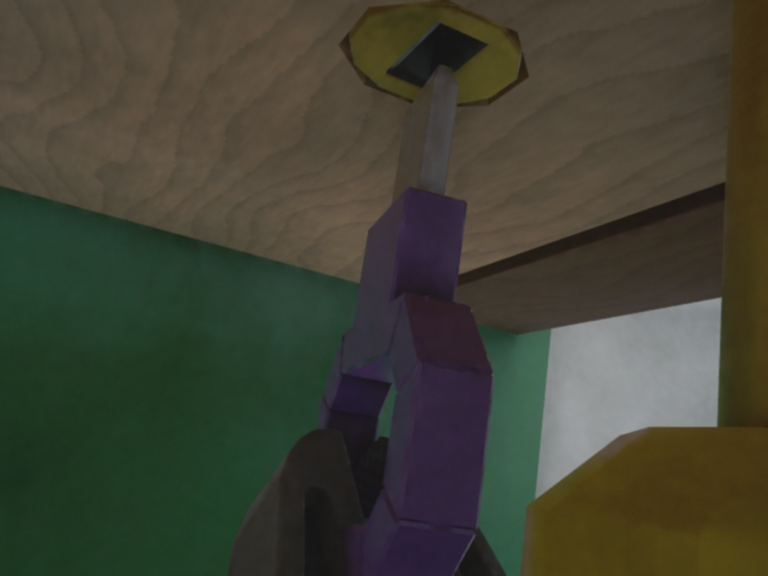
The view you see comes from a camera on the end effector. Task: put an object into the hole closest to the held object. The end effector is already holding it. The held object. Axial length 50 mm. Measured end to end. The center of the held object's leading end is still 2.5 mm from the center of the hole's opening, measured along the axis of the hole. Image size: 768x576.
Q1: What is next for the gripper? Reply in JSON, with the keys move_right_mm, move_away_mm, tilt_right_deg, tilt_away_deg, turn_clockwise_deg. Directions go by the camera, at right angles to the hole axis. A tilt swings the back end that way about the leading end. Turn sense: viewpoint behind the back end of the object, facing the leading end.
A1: {"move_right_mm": -0.4, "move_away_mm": -0.2, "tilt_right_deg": -1, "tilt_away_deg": 1, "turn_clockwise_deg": 11}
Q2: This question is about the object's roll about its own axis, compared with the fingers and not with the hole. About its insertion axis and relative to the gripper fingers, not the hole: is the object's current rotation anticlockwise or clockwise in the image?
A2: anticlockwise
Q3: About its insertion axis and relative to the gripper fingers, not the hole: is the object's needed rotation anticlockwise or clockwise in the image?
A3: clockwise
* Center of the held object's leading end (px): [434, 81]
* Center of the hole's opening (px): [433, 59]
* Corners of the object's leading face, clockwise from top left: [437, 58], [459, 65], [431, 102], [411, 96]
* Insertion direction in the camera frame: [0.16, -0.96, 0.24]
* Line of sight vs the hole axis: 58 degrees
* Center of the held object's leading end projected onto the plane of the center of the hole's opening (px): [437, 60]
